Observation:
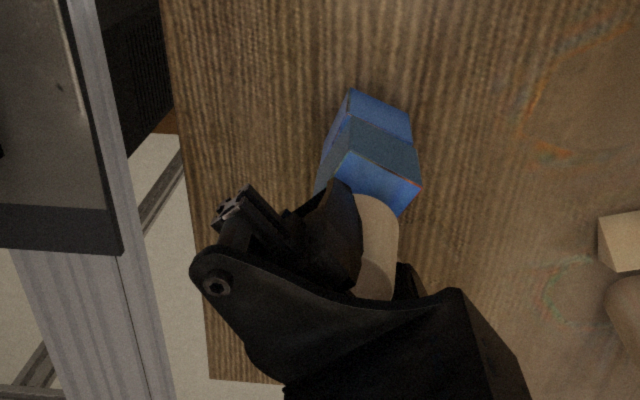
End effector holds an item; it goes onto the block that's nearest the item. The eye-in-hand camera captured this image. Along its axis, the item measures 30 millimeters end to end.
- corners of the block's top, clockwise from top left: [349, 147], [424, 187], [379, 246], [308, 210]
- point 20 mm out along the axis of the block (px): [364, 232]
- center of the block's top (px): [365, 199]
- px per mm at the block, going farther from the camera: 2.4
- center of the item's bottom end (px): [357, 226]
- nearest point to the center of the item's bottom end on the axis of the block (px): [364, 207]
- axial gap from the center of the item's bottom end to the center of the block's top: 5 mm

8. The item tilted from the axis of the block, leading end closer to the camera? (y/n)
yes

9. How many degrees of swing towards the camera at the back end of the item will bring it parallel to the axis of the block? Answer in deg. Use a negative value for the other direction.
4
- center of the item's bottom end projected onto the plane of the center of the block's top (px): [357, 219]
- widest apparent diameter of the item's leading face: 83 px
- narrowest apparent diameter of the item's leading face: 64 px

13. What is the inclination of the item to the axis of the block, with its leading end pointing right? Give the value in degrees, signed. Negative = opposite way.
5

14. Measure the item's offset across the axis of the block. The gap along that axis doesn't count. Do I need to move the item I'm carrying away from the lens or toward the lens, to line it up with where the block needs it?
I need to move it toward the lens.

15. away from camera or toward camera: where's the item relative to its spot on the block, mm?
away from camera, 8 mm
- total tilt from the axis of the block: 6°
